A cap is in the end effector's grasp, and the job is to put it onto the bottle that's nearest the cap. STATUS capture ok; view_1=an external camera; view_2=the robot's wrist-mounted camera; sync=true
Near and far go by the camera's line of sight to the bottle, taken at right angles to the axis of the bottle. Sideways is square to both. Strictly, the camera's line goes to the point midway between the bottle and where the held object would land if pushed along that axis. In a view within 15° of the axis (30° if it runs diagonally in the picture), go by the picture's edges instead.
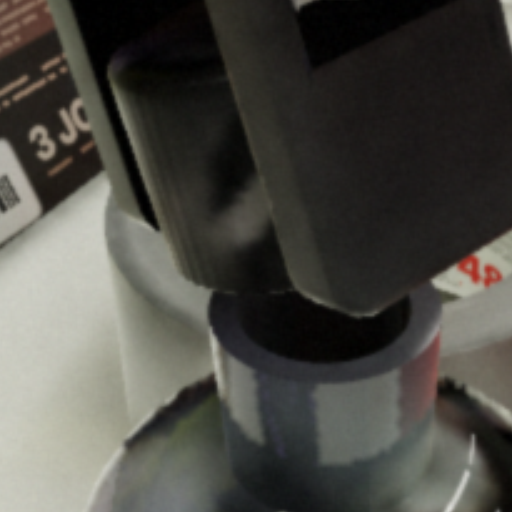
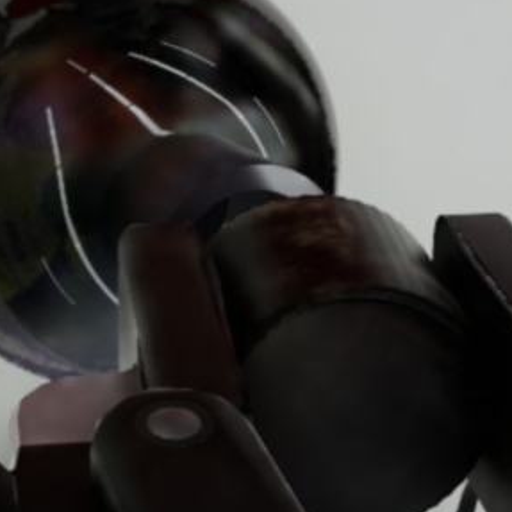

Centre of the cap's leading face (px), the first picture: (311, 217)
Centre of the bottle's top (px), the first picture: (322, 306)
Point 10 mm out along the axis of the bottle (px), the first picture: (318, 221)
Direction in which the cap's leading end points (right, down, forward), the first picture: [0.36, 0.87, 0.33]
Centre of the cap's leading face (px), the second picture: (305, 312)
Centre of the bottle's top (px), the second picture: (249, 263)
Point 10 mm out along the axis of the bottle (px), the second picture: (291, 295)
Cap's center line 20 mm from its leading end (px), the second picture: (351, 419)
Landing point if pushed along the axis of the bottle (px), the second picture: (256, 275)
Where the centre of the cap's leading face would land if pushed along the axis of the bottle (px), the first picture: (316, 317)

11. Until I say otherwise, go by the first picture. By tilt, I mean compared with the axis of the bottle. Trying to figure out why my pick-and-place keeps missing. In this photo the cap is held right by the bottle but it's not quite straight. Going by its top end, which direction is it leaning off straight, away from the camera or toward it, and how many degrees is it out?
Away from the camera, 8°

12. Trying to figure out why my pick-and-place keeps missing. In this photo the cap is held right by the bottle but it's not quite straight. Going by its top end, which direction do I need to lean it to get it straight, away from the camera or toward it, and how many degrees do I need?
Toward the camera, 8°

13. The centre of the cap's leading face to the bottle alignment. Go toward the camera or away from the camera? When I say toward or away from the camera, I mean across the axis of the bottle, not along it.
Away

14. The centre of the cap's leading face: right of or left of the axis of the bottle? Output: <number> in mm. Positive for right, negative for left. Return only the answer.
-0.7

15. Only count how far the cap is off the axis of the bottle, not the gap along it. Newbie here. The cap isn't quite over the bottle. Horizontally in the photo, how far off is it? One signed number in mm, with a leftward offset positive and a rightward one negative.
+0.7 mm

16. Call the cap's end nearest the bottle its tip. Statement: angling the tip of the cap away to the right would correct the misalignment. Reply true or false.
false

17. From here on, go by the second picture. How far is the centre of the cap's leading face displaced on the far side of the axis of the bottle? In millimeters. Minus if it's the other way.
1.6

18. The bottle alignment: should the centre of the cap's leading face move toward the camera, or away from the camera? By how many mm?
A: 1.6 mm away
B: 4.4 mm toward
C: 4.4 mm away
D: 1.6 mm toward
D

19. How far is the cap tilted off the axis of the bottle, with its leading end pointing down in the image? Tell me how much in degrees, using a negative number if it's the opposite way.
-15

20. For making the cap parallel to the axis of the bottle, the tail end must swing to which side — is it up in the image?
Yes
